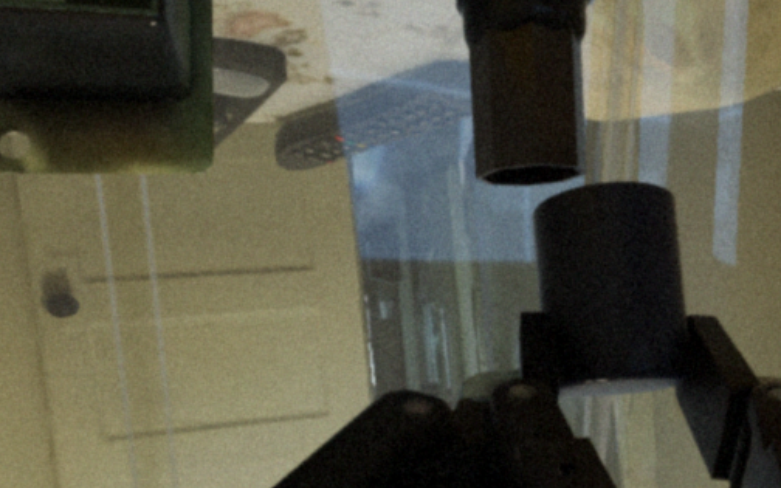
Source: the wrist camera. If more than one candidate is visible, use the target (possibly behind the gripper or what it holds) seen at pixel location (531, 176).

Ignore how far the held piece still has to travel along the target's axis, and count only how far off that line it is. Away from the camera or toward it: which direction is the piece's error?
Toward the camera.
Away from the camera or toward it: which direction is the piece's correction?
Away from the camera.
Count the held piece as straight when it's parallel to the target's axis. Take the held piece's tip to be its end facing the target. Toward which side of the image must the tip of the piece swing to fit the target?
Right
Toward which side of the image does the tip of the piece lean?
Left
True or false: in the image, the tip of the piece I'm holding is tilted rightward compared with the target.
False
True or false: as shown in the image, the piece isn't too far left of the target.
True
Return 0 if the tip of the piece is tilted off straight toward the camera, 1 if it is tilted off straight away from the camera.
1
